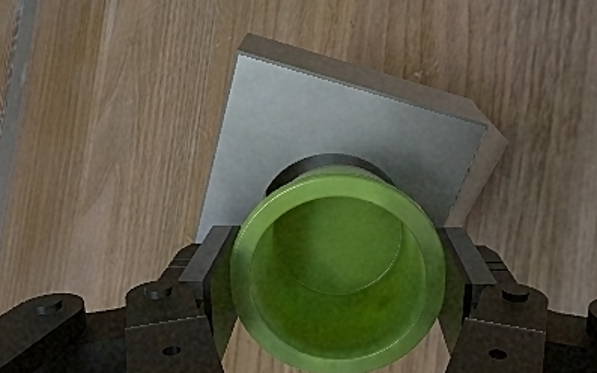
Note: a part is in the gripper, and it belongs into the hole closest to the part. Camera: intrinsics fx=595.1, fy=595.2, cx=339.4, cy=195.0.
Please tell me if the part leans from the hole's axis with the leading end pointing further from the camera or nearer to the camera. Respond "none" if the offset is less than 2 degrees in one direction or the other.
Further

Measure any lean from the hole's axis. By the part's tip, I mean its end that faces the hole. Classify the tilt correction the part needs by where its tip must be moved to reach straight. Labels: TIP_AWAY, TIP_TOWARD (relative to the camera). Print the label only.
TIP_TOWARD

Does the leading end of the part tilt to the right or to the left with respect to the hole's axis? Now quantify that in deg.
1 degree right
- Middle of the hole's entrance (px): (332, 221)
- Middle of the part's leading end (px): (338, 231)
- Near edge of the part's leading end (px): (337, 163)
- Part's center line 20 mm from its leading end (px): (338, 257)
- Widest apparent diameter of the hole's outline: 146 px
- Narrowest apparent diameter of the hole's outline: 127 px
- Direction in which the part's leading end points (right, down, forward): [0.00, -0.28, 0.96]
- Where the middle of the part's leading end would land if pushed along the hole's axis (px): (338, 221)
